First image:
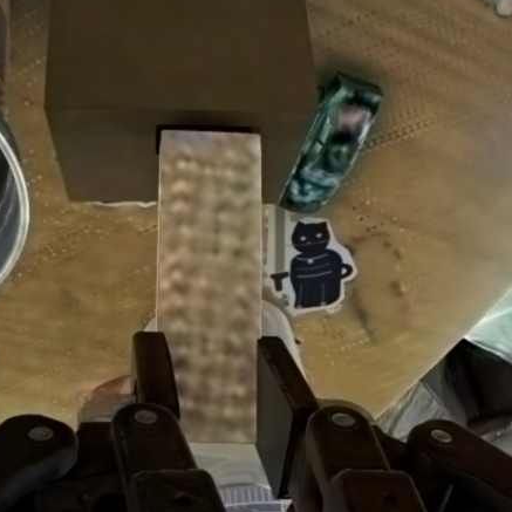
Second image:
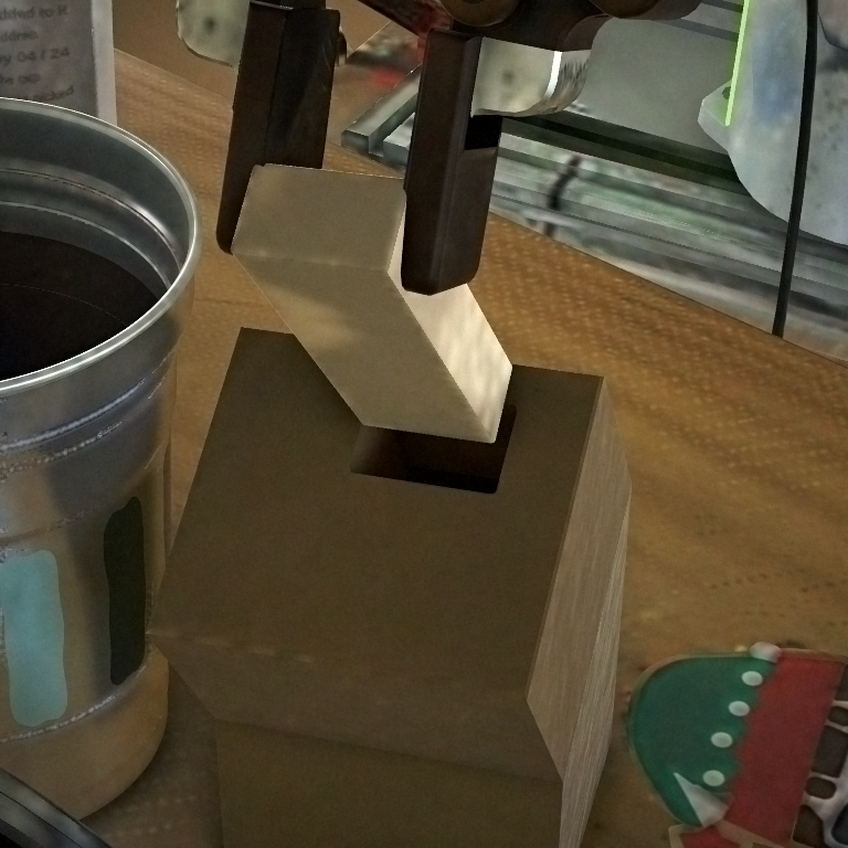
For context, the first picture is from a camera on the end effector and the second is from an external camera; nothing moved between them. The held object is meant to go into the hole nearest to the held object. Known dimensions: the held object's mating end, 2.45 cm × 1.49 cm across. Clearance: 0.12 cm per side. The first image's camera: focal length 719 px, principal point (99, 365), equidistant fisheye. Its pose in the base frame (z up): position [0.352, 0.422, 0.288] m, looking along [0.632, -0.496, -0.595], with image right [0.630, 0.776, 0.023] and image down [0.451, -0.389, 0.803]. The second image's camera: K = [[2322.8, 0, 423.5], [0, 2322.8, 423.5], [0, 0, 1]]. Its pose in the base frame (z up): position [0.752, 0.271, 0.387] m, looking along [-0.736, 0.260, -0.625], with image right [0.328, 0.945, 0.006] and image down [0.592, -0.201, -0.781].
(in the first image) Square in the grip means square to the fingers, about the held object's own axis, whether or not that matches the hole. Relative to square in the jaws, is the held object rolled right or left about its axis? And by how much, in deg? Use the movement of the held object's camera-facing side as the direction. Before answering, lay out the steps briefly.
Across its leading end, its midline runs from (160, 139) to (256, 143)
Square in the fingers, that would run from (160, 137) to (255, 145)
So it's rolled about 5° left
So: left, 5°
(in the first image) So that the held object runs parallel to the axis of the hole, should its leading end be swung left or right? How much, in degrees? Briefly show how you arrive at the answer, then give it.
Leading end at (208, 141)
50 mm back along its center line: (206, 337)
If it were straight, that would be at (213, 334)
The difference has a component of 6.6 px left
At about 4.21 px/mm, that's 6.6 / 4.21 = 1.6 mm
Its tail end leans asin(1.6 / 50) = 2° that way, so its leading end points right
So: left, 2°
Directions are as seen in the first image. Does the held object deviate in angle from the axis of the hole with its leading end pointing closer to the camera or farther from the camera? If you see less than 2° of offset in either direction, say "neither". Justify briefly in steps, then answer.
If it were straight, the held object would be seen about 63° from end-on
It's seen about 69° from end-on
Its tail end leans 69 - 63 = 6° farther from the camera, so its leading end points closer to the camera
So: closer
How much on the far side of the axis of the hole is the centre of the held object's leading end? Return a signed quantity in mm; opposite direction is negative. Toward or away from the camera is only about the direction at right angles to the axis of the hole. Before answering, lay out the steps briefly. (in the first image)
The first image: leading end at (208, 141), hole at (206, 140)
The second image: leading end at (437, 395), hole at (432, 438)
Let g be the gap along the axis, d the offset away from the first image's camera, and s the offset to the right in the first image
s ≈ 0.5 mm
In the first image it looks 0.1 mm out along the axis: 0.89 g + 0.46 d = 0.1
In the second image it looks 6.6 mm out along the axis: 0.47 g - 0.77 d - 0.43 s = 6.6
Solving: g = 3.6 mm, d = -6.7 mm
So: -6.7
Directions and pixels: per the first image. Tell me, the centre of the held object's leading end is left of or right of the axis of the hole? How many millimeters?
right, 0.5 mm
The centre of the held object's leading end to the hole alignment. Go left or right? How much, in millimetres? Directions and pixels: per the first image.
left, 0.5 mm
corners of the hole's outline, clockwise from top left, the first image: (156, 124), (261, 127), (252, 156), (155, 154)
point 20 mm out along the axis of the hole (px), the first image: (208, 210)
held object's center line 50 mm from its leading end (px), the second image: (363, 283)
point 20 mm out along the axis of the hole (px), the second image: (410, 386)
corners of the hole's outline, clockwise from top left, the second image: (372, 384), (518, 405), (495, 494), (347, 472)
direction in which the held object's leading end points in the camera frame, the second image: [0.23, 0.33, 0.91]
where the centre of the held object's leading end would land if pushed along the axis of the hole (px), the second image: (441, 404)
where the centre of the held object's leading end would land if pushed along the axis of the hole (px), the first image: (208, 129)
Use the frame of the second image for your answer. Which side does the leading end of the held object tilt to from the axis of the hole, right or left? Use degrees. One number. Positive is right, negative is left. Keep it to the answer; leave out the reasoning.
5
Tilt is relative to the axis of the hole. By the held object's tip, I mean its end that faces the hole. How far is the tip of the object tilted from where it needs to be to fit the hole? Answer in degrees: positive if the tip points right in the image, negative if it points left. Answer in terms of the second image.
+5°
